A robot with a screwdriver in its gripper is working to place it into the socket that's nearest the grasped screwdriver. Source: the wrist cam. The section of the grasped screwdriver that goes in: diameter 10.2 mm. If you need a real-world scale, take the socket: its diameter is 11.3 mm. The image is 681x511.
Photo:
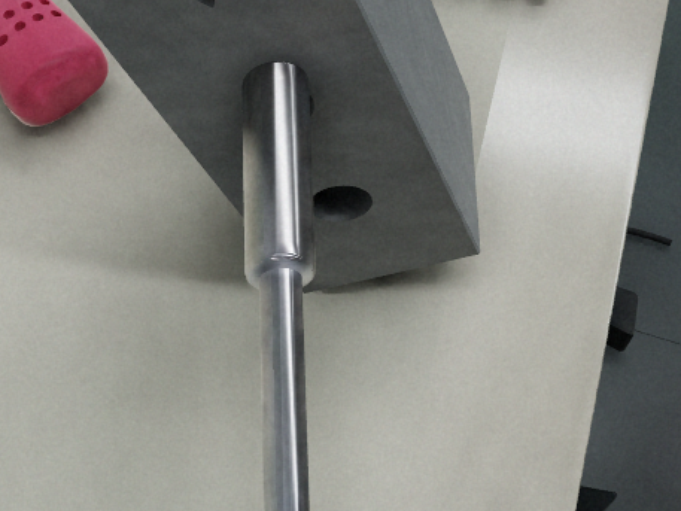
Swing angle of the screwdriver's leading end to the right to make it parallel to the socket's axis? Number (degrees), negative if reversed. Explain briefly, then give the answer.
Leading end at (275, 82)
50 mm back along its center line: (283, 384)
If it were straight, that would be at (278, 384)
The difference has a component of 5.1 px to the right
At about 7.26 px/mm, that's 5.1 / 7.26 = 0.7 mm
Its tail end leans asin(0.7 / 50) = 1° that way, so its leading end points to the left
Answer: +1

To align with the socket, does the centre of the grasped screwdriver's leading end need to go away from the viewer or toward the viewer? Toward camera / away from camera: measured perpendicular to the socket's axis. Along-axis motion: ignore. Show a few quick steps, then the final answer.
Leading end at (275, 82), socket at (278, 108)
Gap along the axis ≈ 0.2 mm
Pushed straight in, it lands at (275, 81)
Its miss has a component of 26.9 px toward the viewer
Scale that way ≈ 4.24 px/mm
Offset = 26.9 / 4.24 = 6.3 mm
Answer: away
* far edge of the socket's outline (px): (278, 130)
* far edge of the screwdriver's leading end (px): (275, 104)
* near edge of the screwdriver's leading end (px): (275, 59)
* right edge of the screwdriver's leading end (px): (308, 80)
